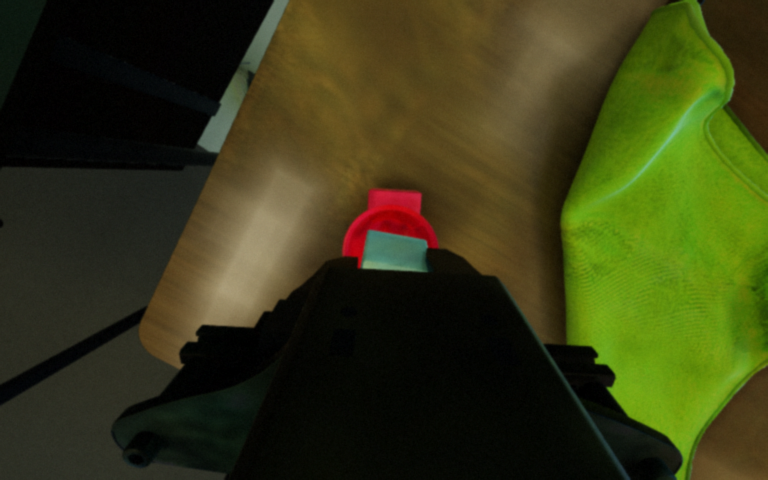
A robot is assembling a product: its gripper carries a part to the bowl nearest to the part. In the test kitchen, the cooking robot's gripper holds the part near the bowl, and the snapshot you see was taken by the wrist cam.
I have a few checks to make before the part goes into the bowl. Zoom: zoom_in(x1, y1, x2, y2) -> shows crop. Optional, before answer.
zoom_in(310, 150, 490, 330)
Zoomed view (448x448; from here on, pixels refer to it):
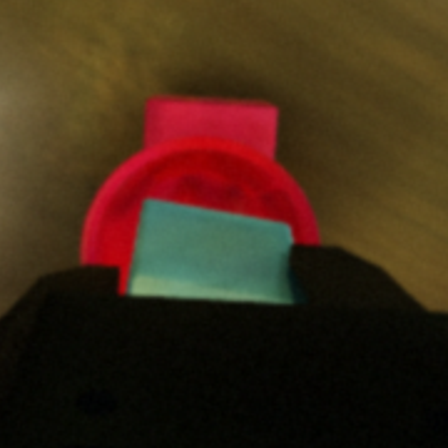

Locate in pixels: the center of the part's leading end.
[202, 273]

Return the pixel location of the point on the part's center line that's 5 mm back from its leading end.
[202, 289]

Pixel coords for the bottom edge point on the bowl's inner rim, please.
[199, 359]

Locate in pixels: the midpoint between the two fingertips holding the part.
[200, 326]

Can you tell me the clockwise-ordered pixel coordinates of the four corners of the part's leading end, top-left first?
[143, 194], [290, 221], [255, 344], [119, 321]

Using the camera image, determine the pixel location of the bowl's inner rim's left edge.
[92, 256]

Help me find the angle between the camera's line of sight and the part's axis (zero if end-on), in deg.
31°

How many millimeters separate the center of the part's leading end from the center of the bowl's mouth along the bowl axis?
Hard to tell from nearly end-on: roughly 20 to 37 mm. A side view would settle it.

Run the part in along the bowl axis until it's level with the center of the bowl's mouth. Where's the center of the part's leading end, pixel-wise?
[201, 234]

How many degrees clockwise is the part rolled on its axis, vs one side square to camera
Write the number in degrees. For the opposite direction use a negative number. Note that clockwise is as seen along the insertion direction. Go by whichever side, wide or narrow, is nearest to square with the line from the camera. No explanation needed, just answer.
12

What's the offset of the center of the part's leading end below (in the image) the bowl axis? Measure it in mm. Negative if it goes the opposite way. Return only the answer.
-4.3

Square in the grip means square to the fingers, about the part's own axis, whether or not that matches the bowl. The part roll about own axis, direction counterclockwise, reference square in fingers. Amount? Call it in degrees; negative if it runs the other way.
-8

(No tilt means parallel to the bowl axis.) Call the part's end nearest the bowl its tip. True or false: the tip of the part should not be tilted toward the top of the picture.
True

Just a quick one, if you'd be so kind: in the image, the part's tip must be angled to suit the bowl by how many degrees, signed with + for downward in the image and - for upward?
+17°

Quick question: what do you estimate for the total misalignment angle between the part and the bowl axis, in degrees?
17°
